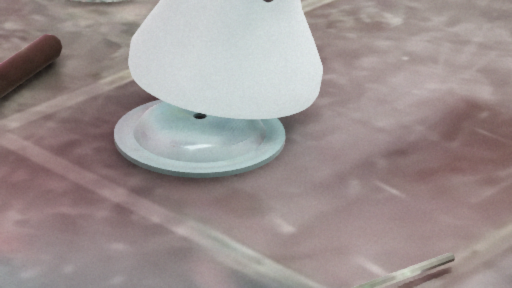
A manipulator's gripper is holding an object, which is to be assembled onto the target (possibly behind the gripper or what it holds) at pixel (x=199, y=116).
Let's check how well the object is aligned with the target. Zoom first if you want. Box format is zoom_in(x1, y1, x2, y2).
zoom_in(120, 0, 370, 250)
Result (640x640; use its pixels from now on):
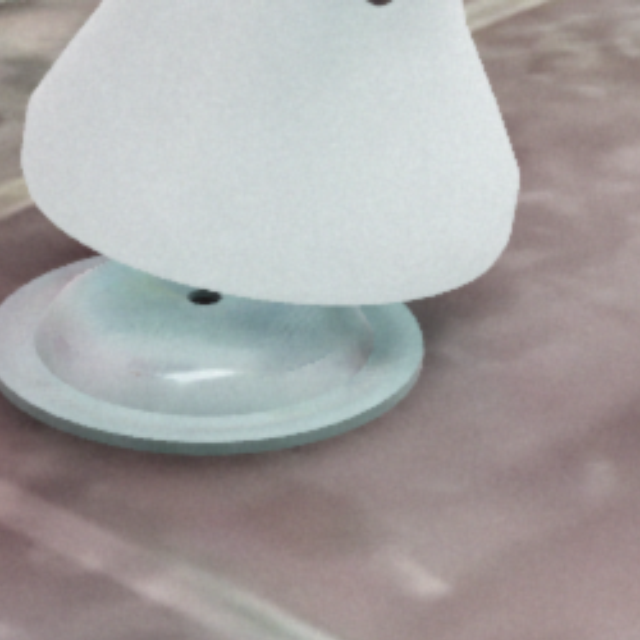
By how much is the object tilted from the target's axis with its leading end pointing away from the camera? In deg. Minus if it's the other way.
-3
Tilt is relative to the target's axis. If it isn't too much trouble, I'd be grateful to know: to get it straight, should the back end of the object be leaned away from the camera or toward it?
Toward
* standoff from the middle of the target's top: 4.9 mm
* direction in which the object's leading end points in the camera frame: [-0.15, 0.90, 0.41]
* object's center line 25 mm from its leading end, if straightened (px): [267, 6]
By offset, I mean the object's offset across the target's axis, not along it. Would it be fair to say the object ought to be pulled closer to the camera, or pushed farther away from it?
pulled
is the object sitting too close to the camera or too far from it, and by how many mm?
too far from the camera, 14.9 mm
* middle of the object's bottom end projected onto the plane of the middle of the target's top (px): [264, 241]
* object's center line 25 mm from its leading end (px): [295, 5]
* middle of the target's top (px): [204, 297]
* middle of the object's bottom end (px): [264, 203]
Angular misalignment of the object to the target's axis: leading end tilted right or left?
left
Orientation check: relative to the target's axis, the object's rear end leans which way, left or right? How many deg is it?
right, 7°
